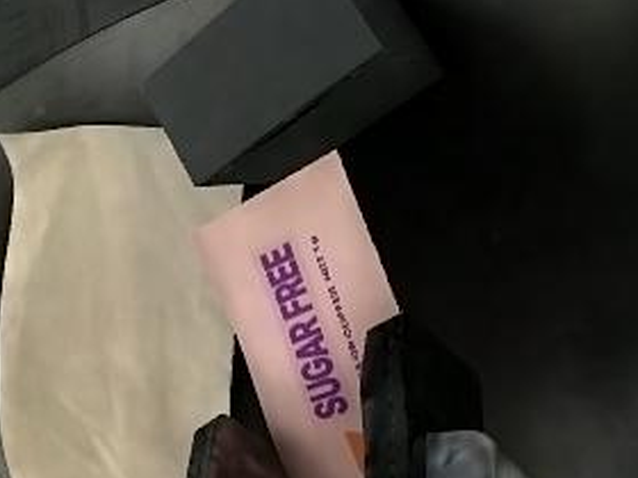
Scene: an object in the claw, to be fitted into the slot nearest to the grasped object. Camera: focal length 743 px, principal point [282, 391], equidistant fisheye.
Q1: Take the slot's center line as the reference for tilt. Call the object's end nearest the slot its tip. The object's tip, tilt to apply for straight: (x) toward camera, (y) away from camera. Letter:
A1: x

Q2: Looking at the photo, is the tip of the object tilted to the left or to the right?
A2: To the right.

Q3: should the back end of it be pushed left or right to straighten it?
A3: right

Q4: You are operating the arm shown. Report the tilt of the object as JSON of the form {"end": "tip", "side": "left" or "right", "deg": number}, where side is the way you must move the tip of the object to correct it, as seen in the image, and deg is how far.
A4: {"end": "tip", "side": "left", "deg": 7}

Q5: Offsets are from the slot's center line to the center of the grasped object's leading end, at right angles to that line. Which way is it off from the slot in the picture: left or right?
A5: Left

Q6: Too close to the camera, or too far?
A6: Too close.

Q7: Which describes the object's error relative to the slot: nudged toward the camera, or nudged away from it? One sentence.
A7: It's nudged toward the camera.
